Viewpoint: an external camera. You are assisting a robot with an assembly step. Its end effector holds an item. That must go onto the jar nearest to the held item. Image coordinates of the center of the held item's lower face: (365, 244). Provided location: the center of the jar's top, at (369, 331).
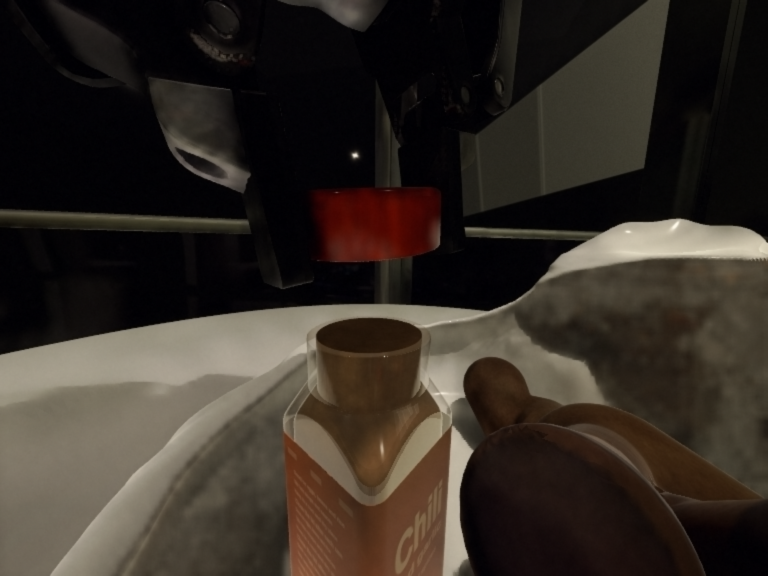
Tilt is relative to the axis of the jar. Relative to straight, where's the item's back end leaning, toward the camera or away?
It's leaning toward the camera.

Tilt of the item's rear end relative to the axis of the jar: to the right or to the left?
Left

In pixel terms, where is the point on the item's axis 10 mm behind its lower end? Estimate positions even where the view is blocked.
(363, 209)

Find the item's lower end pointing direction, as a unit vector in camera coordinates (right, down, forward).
[0.03, 0.94, 0.34]

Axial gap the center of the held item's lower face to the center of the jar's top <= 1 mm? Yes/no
No

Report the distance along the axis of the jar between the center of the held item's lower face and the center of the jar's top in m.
0.0268 m

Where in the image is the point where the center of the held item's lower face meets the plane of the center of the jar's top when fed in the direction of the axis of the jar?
(364, 329)
